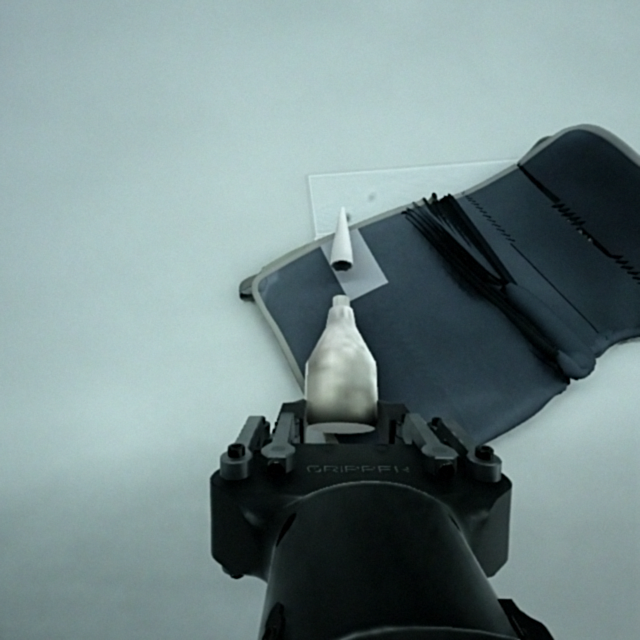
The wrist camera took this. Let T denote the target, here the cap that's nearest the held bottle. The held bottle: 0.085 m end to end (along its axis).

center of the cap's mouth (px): (341,265)
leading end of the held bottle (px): (341,299)
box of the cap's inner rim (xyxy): [332, 260, 351, 270]
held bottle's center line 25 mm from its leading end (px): (341,333)
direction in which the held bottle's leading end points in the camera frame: [0.03, -0.90, 0.43]
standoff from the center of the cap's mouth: 26.1 mm
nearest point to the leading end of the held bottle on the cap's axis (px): (341,299)
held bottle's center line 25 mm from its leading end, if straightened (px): (340,333)
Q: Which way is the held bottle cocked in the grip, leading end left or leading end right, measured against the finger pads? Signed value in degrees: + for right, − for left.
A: 1
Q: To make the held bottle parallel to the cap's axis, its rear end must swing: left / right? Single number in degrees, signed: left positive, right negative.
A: 0
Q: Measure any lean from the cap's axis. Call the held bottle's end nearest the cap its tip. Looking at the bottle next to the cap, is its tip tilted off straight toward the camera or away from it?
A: Its tip is tilted off away from the camera.
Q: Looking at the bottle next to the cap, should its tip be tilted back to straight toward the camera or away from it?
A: Its tip should be tilted back toward the camera.
